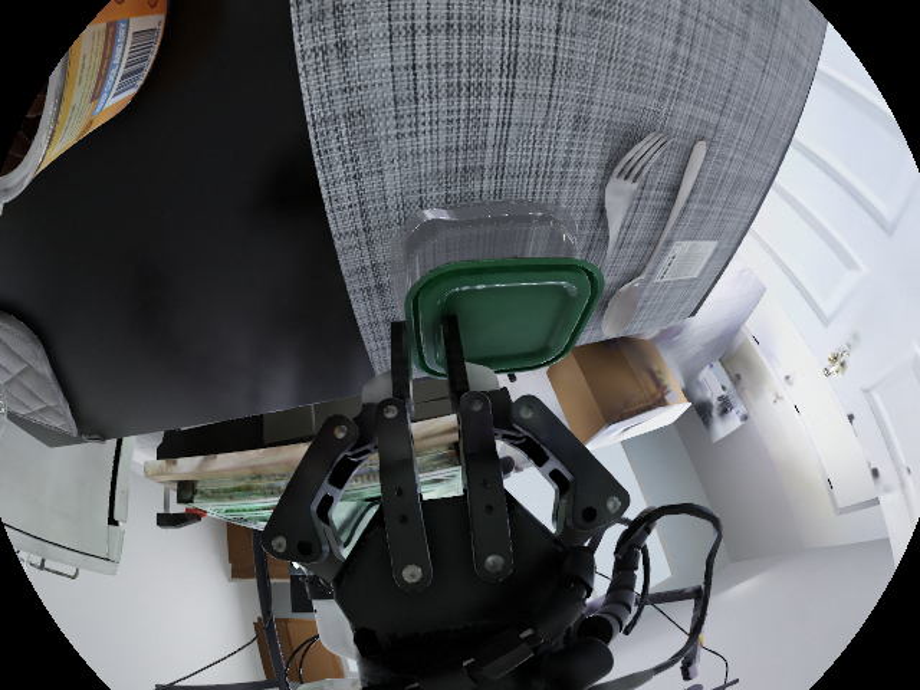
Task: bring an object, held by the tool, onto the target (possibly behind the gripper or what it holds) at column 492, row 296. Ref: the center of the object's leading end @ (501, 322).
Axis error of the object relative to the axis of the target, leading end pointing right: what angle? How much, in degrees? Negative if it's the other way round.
6.8
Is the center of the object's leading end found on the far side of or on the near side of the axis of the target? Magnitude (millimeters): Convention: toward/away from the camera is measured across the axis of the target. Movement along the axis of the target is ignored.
Far side, 6.7 mm
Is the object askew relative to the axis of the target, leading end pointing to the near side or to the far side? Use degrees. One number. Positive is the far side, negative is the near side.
0.0
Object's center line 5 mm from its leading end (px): (503, 330)
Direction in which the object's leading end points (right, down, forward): [-0.13, -0.83, 0.55]
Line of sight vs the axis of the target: 49.6°
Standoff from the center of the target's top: 11.7 mm
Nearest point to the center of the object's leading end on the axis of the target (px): (500, 313)
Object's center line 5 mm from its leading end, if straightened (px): (504, 330)
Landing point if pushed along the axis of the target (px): (493, 305)
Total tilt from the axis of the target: 6.8°
